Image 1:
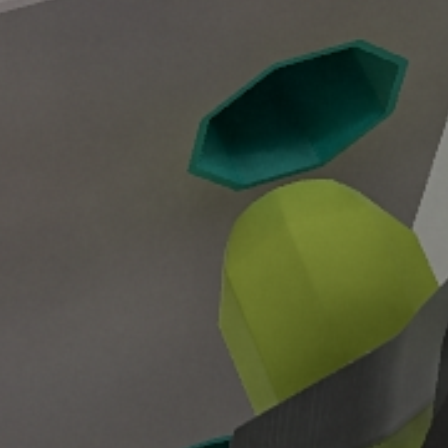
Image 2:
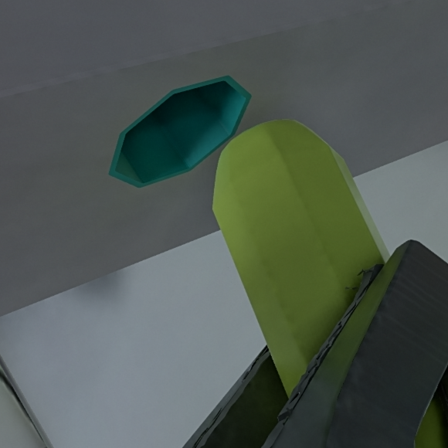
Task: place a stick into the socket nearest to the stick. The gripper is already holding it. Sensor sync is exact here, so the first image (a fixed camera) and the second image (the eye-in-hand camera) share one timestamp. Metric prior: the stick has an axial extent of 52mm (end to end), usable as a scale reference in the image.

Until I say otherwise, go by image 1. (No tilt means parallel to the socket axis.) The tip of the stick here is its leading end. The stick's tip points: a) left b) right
b
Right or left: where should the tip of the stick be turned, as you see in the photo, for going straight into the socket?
left
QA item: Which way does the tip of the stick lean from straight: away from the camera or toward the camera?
The tip leans 11° away from the camera.
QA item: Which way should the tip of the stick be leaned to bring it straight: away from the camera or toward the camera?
The tip should be leaned 11° toward the camera.
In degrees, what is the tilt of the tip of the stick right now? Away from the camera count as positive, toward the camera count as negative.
+11°
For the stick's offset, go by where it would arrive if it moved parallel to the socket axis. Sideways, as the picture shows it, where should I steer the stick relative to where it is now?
Further right
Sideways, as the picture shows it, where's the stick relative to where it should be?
Too far left
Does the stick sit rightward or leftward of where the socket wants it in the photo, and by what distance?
Leftward, 4.9 mm
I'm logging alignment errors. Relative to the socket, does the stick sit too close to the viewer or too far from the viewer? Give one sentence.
It sits too far from the viewer.
